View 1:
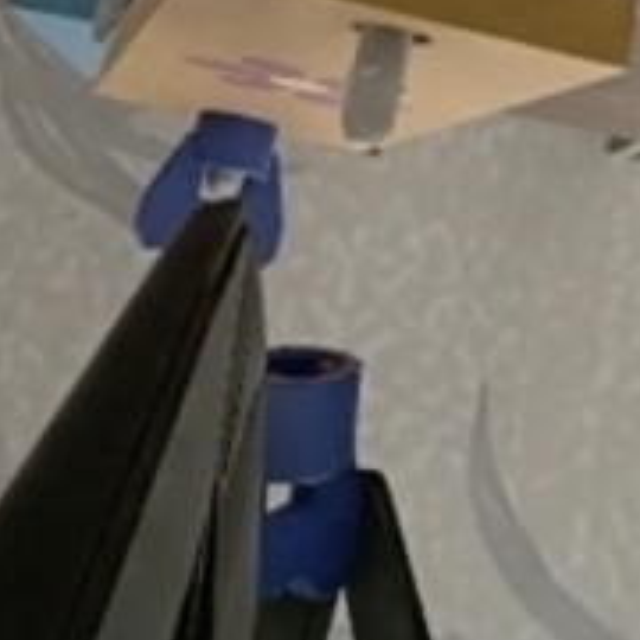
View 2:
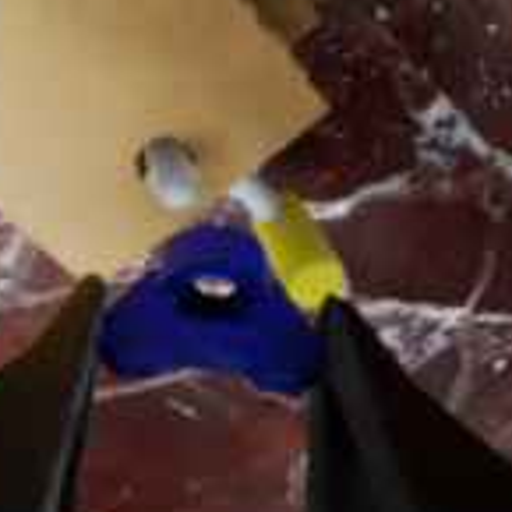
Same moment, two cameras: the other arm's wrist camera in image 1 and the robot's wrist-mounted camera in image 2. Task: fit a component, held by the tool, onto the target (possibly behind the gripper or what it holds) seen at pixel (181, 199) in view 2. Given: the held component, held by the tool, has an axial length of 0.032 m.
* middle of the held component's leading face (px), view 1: (293, 362)
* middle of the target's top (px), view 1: (362, 145)
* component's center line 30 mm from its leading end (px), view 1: (267, 610)
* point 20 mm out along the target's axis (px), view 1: (329, 289)
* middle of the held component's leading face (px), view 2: (212, 266)
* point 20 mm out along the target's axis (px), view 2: (202, 253)
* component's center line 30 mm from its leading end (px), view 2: (209, 372)
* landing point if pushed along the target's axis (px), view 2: (179, 183)
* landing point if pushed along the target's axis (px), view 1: (344, 143)
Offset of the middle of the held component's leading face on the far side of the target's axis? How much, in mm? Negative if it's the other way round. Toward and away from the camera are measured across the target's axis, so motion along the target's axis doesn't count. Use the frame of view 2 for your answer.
-4
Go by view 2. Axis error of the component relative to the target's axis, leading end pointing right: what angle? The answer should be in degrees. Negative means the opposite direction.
14
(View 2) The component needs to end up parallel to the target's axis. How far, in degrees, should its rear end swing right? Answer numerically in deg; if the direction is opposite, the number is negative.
14
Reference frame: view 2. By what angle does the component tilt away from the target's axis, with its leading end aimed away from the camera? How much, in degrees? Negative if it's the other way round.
6
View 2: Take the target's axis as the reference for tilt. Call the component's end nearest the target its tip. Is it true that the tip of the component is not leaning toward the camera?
Yes
